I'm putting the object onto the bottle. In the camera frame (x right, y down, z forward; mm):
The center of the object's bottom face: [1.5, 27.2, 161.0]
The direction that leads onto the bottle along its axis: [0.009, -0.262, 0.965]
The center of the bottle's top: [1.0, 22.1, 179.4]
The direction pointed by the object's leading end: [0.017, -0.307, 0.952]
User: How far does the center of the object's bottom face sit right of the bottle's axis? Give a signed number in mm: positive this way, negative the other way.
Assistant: 1
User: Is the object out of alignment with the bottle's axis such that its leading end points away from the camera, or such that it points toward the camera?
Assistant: Toward
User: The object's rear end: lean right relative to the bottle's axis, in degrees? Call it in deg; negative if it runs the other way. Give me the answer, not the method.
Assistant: 0
